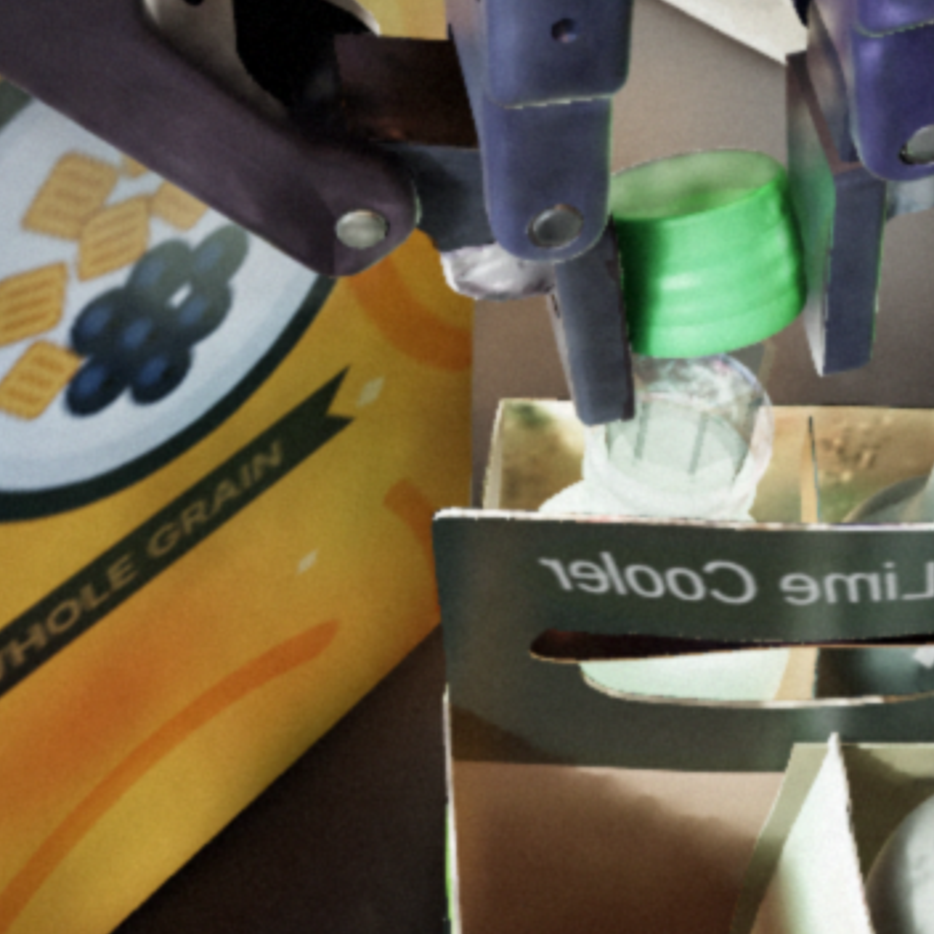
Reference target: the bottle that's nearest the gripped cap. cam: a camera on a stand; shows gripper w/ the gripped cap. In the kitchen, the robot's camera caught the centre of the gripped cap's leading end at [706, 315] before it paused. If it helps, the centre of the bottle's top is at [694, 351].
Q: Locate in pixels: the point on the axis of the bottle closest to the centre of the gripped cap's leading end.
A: [701, 314]

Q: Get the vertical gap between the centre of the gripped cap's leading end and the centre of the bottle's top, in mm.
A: 7 mm

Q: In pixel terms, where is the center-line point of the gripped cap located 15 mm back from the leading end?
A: [686, 200]

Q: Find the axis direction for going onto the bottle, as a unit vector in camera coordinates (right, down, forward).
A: [-0.06, 0.61, 0.79]

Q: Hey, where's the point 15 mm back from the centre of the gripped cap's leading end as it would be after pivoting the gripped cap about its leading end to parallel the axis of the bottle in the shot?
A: [723, 233]

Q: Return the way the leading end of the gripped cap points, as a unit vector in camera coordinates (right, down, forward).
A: [0.20, 0.90, 0.40]

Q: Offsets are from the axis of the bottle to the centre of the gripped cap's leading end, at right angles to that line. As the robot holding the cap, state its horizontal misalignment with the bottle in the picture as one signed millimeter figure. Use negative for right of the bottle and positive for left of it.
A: -1 mm

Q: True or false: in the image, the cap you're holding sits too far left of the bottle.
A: False

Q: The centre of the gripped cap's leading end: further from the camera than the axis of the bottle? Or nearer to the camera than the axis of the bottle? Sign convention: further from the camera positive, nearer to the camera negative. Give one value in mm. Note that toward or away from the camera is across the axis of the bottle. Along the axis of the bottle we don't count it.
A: 0

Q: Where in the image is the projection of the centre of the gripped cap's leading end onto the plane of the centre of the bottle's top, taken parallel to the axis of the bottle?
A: [698, 352]

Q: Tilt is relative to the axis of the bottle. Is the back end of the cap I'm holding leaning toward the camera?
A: No.

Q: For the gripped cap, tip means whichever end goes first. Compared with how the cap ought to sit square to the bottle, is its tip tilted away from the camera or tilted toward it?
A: Toward it

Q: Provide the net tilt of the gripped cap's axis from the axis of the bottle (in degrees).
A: 32°
